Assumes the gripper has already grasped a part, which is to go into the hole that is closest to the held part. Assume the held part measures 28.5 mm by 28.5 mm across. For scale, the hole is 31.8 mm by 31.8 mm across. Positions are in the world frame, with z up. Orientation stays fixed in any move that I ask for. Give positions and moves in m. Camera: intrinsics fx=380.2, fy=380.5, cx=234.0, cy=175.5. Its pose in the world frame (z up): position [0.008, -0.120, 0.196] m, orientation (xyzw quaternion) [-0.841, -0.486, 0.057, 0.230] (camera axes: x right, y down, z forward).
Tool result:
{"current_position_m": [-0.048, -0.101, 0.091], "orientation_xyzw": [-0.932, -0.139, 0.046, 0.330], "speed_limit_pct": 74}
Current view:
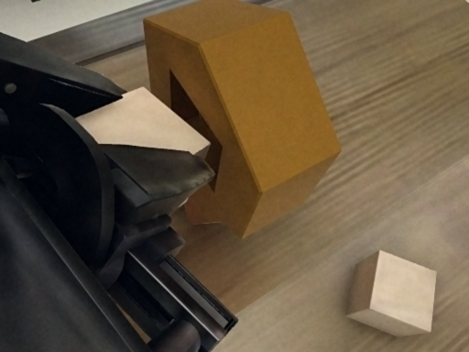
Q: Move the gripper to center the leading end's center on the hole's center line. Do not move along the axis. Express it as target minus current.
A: [0.000, 0.000, 0.000]
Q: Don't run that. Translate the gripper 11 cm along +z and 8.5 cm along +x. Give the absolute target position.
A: [0.037, -0.101, 0.201]
